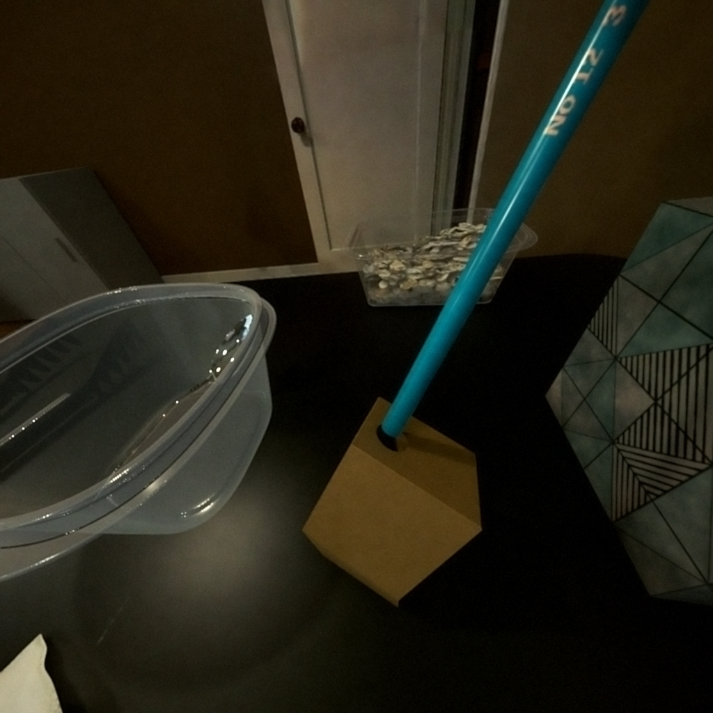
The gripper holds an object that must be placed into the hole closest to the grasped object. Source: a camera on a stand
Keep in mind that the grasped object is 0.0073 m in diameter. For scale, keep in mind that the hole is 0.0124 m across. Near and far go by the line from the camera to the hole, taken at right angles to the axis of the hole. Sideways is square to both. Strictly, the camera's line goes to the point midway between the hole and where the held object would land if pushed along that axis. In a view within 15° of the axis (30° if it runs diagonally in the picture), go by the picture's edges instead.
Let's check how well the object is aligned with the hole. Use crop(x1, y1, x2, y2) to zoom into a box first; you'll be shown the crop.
crop(320, 340, 440, 460)
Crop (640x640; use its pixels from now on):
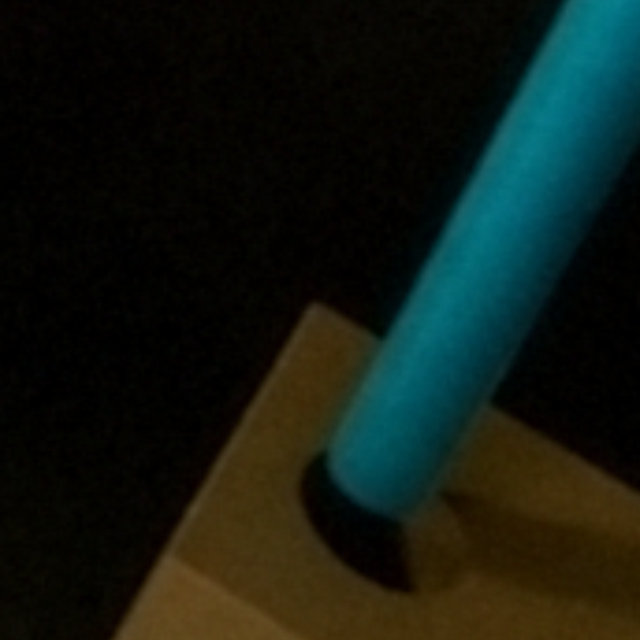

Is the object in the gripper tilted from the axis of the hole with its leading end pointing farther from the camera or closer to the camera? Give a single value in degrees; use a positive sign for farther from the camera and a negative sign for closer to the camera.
-2.7

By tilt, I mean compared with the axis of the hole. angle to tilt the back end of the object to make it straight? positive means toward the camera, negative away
+2.7°

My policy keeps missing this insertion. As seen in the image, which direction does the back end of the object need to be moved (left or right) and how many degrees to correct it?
Right, 3.5 degrees

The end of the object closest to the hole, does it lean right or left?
It leans right.

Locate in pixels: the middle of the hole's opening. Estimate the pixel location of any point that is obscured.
(382, 518)

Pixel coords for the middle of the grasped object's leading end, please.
(373, 484)

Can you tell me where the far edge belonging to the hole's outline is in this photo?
(412, 472)

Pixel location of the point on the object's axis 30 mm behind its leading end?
(581, 109)

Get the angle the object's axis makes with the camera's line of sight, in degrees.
55.8 degrees

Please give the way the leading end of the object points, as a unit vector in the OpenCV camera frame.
[-0.35, 0.85, 0.39]

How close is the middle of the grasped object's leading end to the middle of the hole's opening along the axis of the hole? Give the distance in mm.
1.4 mm

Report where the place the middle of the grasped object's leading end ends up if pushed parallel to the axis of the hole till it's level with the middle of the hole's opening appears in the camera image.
(364, 498)

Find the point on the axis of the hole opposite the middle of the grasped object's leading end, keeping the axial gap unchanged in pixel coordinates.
(392, 504)
